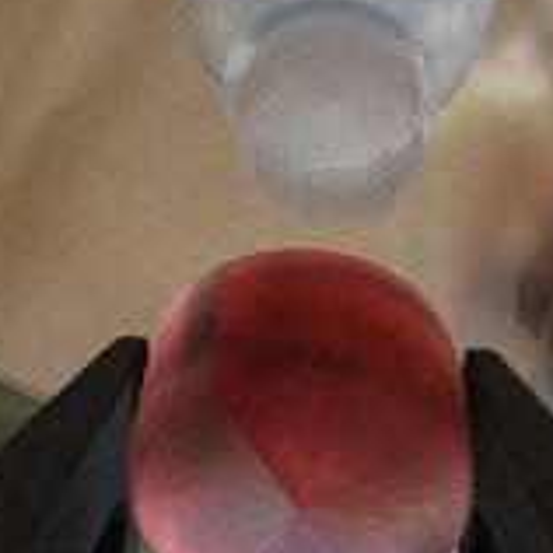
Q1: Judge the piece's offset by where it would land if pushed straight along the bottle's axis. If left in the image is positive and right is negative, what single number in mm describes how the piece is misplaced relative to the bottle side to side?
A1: +1.9 mm
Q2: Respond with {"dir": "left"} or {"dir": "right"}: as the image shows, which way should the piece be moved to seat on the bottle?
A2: {"dir": "right"}
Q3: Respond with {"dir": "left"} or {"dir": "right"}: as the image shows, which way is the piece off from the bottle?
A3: {"dir": "left"}
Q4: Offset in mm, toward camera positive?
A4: -1.0 mm
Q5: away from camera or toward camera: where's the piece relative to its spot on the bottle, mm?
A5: away from camera, 1.0 mm
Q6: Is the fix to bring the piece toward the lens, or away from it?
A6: Toward the lens, 1.0 mm.
